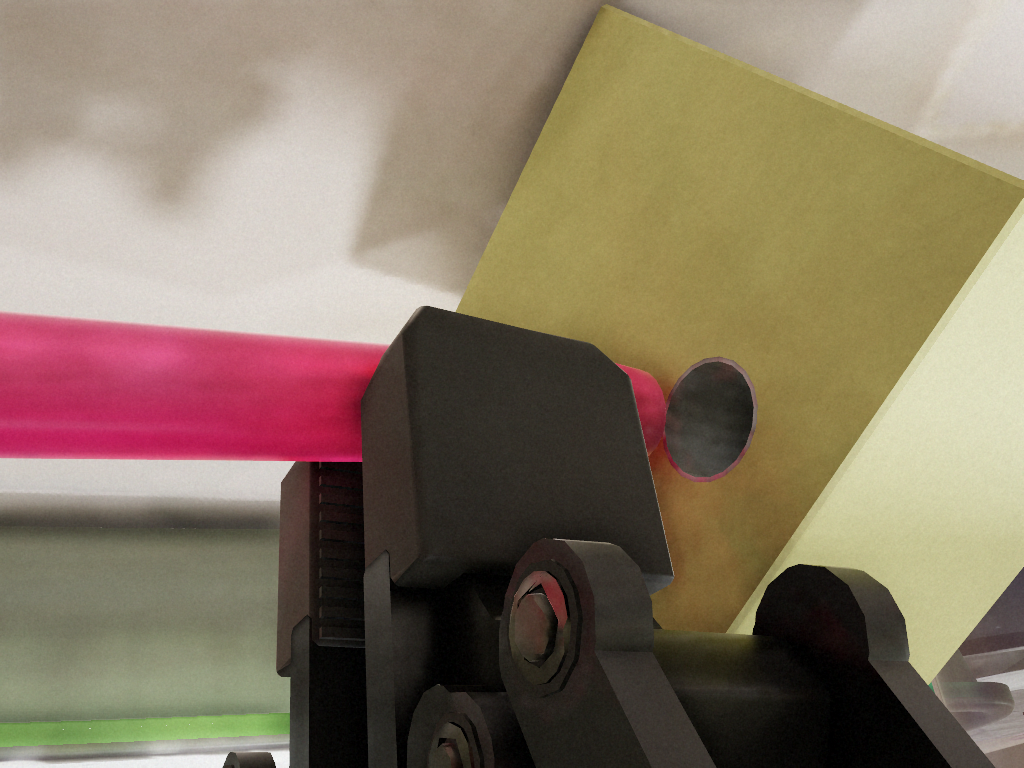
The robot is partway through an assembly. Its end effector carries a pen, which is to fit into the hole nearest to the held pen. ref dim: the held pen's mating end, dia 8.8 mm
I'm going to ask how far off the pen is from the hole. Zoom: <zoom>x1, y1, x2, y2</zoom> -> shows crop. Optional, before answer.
<zoom>510, 300, 770, 560</zoom>
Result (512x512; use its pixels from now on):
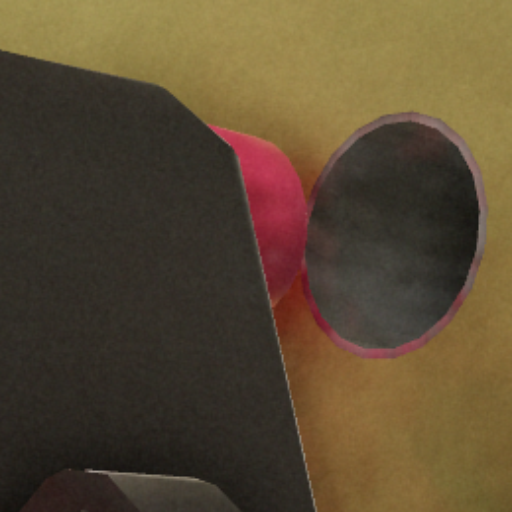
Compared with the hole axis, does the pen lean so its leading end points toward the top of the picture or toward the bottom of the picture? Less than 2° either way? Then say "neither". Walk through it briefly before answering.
Leading end at (267, 227)
10 mm back along its center line: (90, 219)
If it were straight, that would be at (96, 185)
The difference has a component of 34.0 px toward the bottom of the picture
At about 23.39 px/mm, that's 34.0 / 23.39 = 1.5 mm
Its tail end leans asin(1.5 / 10) = 9° that way, so its leading end points toward the top of the picture
Answer: Up
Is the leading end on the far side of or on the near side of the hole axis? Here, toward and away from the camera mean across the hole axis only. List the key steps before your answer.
Leading end at (267, 227), hole at (388, 234)
Gap along the axis ≈ 1.2 mm
Pushed straight in, it lands at (286, 231)
Its miss has a component of 99.1 px to the far side
Scale that way ≈ 15.78 px/mm
Offset = 99.1 / 15.78 = 6.3 mm
Answer: Far side
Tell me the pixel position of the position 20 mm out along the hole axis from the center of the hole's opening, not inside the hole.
(14, 139)
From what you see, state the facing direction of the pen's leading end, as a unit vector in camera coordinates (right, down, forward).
[0.84, 0.05, 0.54]
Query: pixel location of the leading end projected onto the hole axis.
(368, 229)
